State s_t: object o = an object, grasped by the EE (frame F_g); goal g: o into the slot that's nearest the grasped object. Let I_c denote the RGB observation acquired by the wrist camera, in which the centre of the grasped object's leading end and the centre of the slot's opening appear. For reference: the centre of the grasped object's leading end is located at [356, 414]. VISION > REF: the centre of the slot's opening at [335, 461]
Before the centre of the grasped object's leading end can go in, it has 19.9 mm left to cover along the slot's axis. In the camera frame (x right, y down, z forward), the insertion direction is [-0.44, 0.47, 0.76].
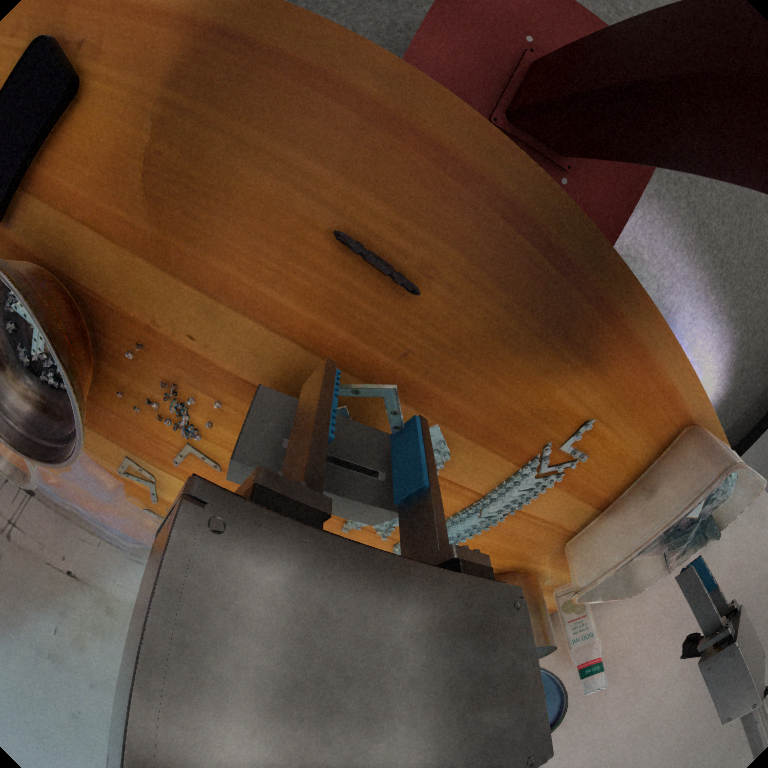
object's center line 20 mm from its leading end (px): [378, 399]
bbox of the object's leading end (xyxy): [315, 391, 393, 435]
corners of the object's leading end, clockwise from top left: [316, 391], [393, 432], [393, 435], [315, 395]
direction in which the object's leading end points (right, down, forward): [-0.59, 0.44, 0.68]
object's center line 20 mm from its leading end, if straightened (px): [372, 398]
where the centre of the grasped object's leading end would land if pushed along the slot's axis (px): [343, 428]
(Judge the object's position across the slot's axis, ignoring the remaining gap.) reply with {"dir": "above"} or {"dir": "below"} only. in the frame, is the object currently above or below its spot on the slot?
{"dir": "above"}
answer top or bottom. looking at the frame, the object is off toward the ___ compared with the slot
top
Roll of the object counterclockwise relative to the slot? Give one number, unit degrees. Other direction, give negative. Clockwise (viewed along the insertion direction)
-1
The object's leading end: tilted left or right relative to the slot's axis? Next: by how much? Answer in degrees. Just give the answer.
10° left
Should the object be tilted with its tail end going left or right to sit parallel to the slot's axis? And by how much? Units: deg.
10° left
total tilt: 10°
